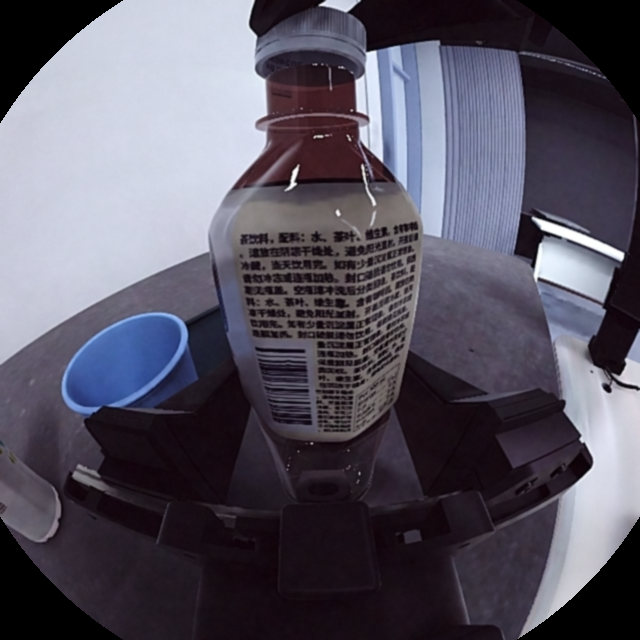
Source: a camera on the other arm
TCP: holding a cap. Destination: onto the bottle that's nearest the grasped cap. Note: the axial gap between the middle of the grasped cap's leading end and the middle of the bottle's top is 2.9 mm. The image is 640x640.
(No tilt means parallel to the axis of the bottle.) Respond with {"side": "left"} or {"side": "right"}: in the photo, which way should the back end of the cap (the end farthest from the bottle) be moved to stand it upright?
{"side": "left"}
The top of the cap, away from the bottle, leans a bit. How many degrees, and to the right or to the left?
4° to the right
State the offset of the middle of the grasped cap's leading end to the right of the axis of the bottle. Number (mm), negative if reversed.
0.0
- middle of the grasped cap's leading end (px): (309, 70)
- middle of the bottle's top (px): (310, 79)
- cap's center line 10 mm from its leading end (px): (311, 43)
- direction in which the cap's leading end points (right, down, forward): [-0.03, 0.86, 0.51]
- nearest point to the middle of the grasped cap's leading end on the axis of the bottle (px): (309, 70)
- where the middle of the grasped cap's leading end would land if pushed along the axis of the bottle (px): (310, 78)
